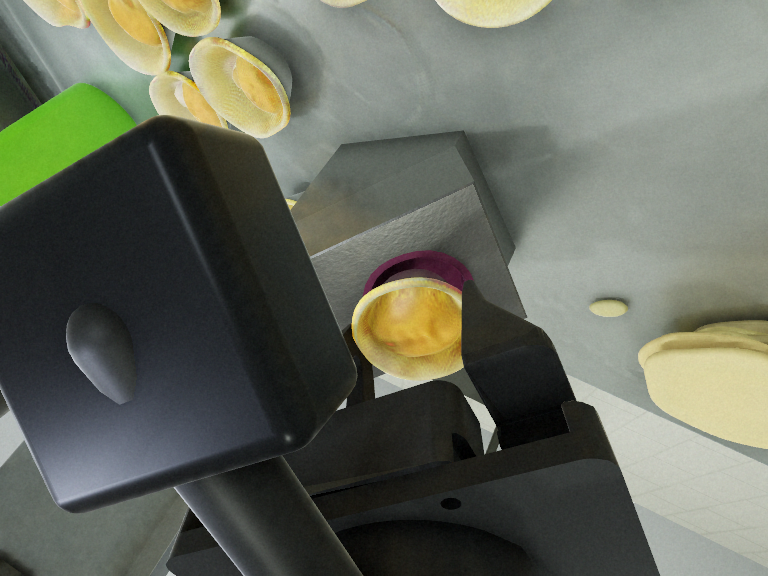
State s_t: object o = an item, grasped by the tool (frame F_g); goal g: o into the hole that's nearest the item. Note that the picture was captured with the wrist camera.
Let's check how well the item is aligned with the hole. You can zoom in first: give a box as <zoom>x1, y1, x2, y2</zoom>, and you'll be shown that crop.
<zoom>300, 170, 530, 400</zoom>
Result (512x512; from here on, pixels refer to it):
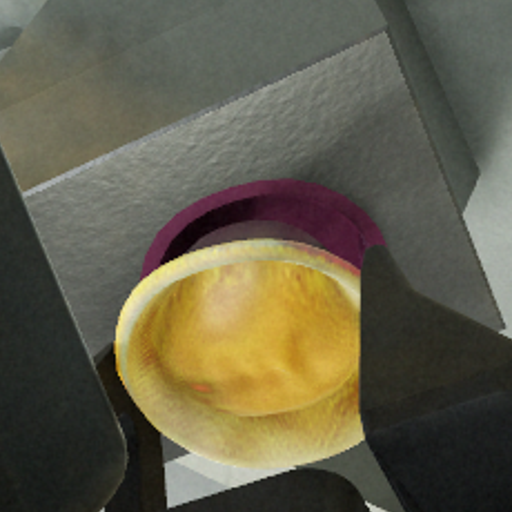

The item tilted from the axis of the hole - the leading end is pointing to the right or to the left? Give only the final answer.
Right

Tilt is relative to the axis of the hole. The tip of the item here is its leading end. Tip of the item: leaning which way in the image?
Right

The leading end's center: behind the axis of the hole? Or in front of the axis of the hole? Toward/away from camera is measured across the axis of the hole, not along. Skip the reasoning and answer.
In front

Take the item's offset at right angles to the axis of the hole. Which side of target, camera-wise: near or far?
Near.

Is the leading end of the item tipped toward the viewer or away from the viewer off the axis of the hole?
Away

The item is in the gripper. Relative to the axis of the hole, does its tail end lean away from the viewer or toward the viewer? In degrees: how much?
3 deg toward

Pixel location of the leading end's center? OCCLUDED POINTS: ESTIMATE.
(257, 286)

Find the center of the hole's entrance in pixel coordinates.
(265, 288)

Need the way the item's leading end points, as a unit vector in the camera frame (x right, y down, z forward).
[0.04, -0.57, 0.82]

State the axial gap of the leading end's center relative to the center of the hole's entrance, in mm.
7

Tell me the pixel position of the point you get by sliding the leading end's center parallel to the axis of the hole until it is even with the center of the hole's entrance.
(253, 265)

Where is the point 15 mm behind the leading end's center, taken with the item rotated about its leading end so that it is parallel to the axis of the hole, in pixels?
(268, 336)
